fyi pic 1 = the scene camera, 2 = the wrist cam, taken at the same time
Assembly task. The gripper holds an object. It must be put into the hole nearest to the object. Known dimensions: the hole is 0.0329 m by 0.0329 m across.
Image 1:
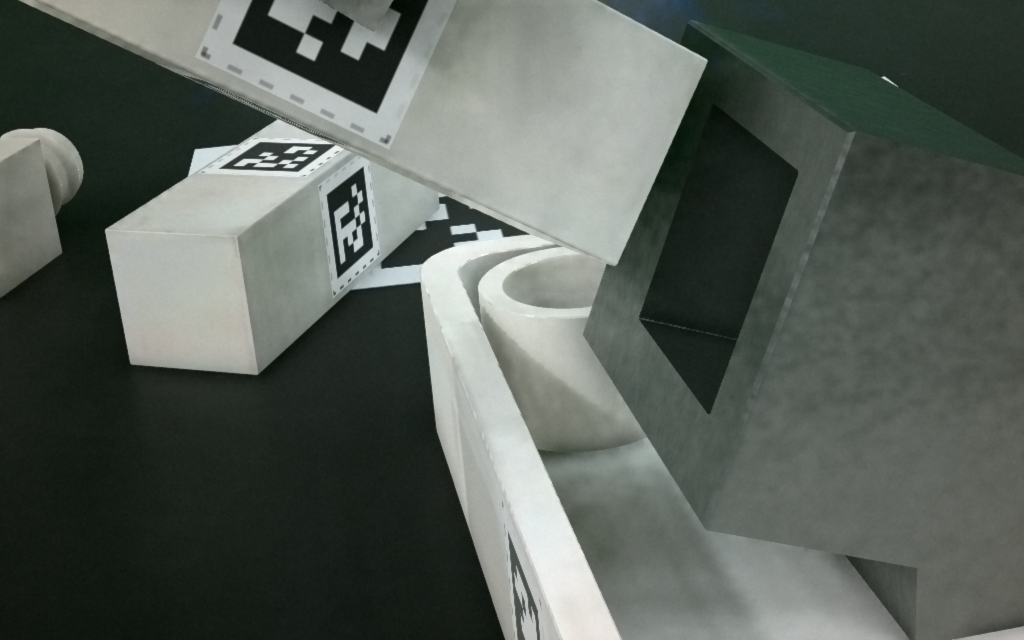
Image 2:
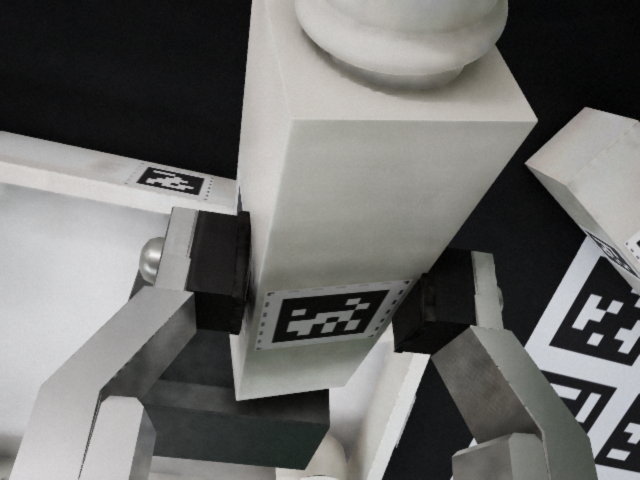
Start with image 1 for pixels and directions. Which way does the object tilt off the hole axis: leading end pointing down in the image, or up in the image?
Down
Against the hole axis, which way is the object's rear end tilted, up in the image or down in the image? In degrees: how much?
Up, 11°
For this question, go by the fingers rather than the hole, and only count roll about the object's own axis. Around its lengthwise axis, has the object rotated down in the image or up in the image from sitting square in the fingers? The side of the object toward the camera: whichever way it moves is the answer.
Up
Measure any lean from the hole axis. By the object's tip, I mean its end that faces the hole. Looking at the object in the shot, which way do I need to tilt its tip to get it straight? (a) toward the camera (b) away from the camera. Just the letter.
a
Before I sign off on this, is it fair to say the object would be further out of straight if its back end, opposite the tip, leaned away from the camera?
No
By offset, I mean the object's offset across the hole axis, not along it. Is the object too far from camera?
Yes
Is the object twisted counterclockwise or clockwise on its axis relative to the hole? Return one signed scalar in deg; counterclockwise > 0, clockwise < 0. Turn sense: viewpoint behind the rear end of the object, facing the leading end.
13
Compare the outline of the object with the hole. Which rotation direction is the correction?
Clockwise
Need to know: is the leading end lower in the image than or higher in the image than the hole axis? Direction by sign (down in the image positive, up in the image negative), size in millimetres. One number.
-10.0
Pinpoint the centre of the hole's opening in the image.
(711, 252)
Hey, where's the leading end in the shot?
(616, 153)
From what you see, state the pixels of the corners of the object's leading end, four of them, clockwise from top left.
(615, 51), (709, 60), (616, 267), (533, 235)
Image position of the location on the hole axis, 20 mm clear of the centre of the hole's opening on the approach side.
(570, 219)
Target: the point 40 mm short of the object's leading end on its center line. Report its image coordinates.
(366, 30)
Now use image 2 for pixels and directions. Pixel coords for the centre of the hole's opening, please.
(208, 334)
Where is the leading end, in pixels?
(283, 341)
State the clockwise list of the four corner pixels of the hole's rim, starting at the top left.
(163, 283), (267, 300), (259, 391), (137, 376)
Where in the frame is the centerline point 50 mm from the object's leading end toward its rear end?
(316, 247)
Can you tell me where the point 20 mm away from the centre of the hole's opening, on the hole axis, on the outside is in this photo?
(216, 292)
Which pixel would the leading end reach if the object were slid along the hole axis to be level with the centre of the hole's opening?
(277, 359)
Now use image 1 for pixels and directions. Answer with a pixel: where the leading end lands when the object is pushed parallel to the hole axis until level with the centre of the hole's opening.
(677, 168)
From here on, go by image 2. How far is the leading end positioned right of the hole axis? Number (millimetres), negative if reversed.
21.5
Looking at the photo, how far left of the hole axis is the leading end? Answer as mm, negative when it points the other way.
-21.5
